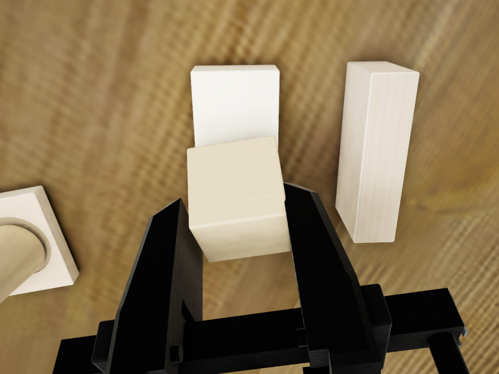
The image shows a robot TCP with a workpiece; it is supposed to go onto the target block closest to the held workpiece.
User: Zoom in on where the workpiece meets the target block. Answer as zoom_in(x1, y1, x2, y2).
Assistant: zoom_in(120, 10, 380, 270)
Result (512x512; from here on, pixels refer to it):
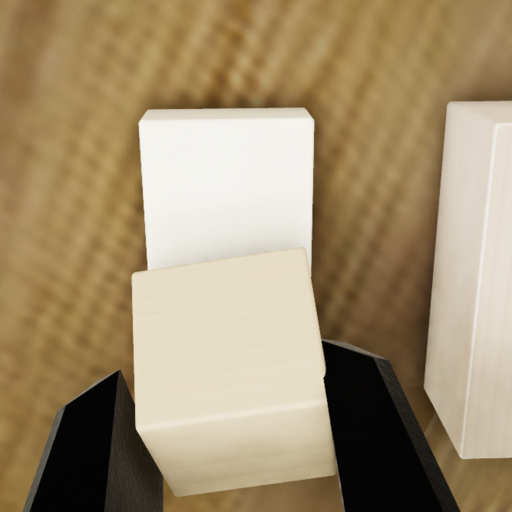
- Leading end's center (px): [230, 306]
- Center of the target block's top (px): [230, 286]
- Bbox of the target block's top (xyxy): [137, 117, 315, 431]
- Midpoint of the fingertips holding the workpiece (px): [243, 410]
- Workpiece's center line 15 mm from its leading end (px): [237, 382]
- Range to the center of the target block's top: 15.0 cm
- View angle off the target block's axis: 19°
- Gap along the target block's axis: 10.4 mm
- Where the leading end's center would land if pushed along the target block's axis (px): [229, 286]

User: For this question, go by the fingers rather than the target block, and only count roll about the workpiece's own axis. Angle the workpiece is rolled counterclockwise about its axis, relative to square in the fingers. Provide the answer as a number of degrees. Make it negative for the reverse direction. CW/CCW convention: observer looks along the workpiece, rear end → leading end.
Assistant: -1

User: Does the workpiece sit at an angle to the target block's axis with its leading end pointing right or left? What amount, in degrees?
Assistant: 4° left

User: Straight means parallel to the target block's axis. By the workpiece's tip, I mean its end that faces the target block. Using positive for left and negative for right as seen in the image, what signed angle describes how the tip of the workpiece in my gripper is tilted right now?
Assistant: 4°

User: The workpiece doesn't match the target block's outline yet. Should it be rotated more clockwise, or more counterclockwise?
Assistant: It should be rotated more clockwise.

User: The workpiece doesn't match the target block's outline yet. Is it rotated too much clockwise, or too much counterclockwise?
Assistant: It's rotated too much counterclockwise.

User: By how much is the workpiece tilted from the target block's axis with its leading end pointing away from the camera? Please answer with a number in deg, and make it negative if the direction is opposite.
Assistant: -35

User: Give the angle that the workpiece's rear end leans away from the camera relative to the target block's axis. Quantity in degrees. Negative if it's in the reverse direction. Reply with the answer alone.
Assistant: 35
